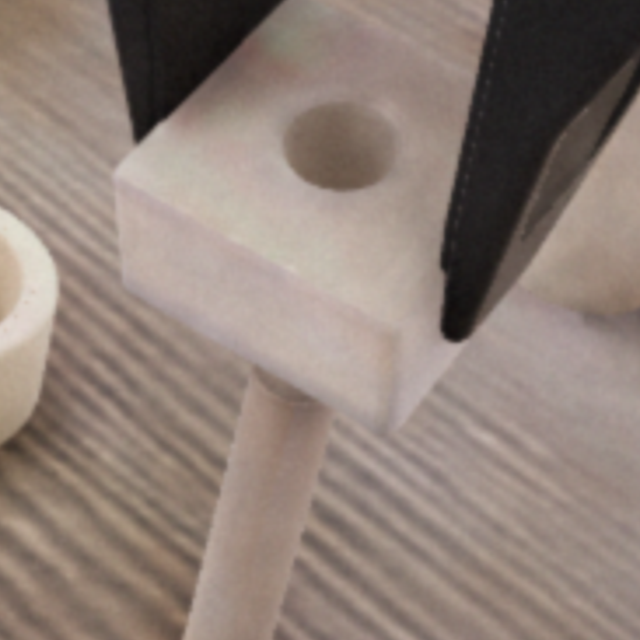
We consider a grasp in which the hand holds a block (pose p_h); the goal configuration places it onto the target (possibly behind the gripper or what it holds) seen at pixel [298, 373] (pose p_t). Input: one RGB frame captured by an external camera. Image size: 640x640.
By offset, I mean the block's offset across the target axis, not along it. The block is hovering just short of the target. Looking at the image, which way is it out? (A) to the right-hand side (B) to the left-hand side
A
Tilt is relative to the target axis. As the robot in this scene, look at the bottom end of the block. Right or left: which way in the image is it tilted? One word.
right
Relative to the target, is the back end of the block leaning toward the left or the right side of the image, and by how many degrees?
Toward the left side, 9 degrees
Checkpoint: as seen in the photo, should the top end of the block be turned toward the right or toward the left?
right
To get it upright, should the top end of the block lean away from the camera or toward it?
away
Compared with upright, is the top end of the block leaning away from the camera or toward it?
toward
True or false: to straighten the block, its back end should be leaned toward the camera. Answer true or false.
false
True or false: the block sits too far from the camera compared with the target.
True
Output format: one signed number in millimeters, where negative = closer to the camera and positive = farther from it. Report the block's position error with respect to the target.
3
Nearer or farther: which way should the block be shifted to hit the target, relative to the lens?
Nearer
